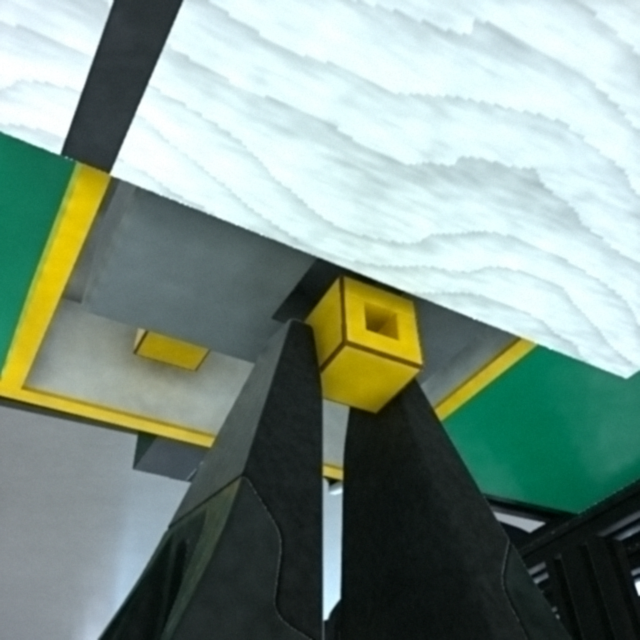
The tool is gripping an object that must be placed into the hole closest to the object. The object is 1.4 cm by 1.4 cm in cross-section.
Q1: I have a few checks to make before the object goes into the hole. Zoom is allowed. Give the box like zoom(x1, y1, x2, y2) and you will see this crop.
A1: zoom(160, 160, 480, 480)
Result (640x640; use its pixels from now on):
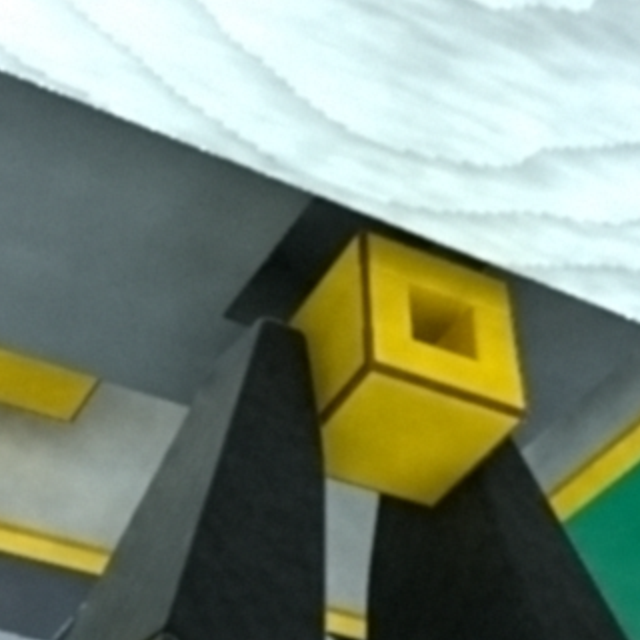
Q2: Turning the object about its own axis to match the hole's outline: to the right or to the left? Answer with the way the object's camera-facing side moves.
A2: right
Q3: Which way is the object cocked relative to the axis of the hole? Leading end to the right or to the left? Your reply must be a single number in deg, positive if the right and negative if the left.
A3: +1.2
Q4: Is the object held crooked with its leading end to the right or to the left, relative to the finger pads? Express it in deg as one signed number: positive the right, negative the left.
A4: -0.1
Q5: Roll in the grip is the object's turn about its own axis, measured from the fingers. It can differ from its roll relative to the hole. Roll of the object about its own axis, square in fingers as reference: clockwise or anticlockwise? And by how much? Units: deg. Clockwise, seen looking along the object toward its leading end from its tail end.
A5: anticlockwise, 1.6°
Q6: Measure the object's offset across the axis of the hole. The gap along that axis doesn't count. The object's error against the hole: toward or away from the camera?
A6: Toward
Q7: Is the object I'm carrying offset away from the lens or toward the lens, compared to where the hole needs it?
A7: It's offset toward the lens.
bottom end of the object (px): (393,305)
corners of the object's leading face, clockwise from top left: (361,224), (511,280), (422,376), (280,330)
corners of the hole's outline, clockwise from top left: (317,192), (491,260), (384,373), (220,317)
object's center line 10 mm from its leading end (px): (400,401)
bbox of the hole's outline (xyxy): [220, 192, 491, 373]
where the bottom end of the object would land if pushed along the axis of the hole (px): (390,272)
